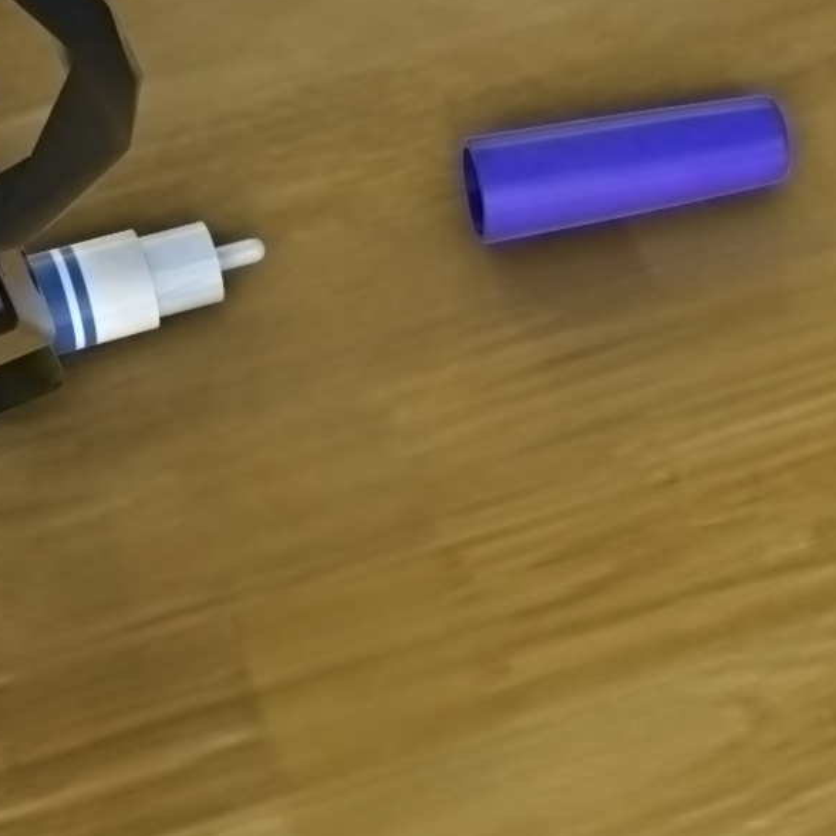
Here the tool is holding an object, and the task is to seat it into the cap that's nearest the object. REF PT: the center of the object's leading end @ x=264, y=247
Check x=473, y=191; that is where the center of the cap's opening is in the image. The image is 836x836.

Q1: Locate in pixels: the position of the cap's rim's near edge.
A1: x=480, y=189
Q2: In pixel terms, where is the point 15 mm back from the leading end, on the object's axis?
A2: x=161, y=274
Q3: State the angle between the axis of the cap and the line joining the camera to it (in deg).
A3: 81
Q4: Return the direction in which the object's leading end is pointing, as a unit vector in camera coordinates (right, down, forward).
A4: [0.93, -0.26, 0.26]
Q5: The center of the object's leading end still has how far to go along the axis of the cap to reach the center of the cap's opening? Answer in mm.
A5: 30.2 mm
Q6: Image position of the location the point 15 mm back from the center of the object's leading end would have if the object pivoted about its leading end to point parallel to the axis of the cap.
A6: x=158, y=266
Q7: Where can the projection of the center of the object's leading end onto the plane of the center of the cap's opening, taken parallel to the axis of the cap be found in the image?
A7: x=475, y=209
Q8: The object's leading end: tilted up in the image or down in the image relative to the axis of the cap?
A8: Up
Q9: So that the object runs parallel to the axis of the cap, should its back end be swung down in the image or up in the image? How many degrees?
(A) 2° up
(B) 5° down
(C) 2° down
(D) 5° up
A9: D
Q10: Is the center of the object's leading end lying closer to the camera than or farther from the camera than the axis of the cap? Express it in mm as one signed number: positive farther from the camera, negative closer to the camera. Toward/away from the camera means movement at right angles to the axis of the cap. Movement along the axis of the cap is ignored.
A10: 1.4
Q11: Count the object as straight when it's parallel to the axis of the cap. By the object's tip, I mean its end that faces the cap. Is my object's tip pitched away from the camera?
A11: Yes.
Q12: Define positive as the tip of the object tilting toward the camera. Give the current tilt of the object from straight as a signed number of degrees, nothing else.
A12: -6
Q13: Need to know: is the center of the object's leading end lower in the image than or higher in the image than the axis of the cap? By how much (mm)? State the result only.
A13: 2.6 mm lower
